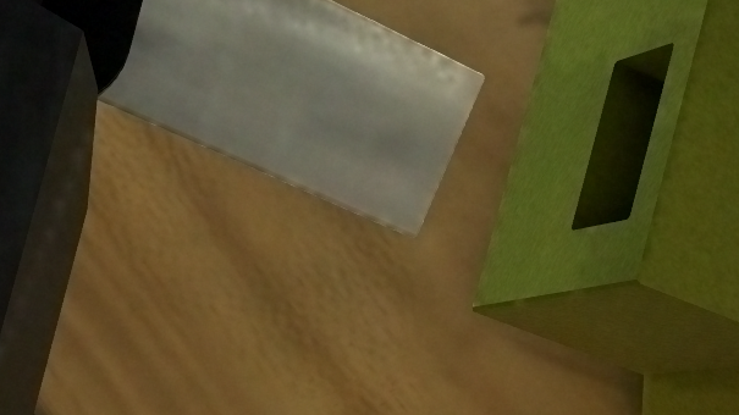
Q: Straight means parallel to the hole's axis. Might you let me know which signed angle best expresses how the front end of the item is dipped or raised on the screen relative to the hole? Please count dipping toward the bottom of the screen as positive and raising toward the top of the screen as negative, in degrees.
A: +3°
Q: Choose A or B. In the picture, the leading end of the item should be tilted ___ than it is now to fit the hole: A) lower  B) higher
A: B
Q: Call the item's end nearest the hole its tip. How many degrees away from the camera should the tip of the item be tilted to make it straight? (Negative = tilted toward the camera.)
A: -6°
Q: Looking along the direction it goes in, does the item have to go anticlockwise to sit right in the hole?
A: Yes
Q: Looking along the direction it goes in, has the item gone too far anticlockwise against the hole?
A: No
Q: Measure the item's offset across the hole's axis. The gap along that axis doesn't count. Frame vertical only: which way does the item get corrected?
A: Toward the top
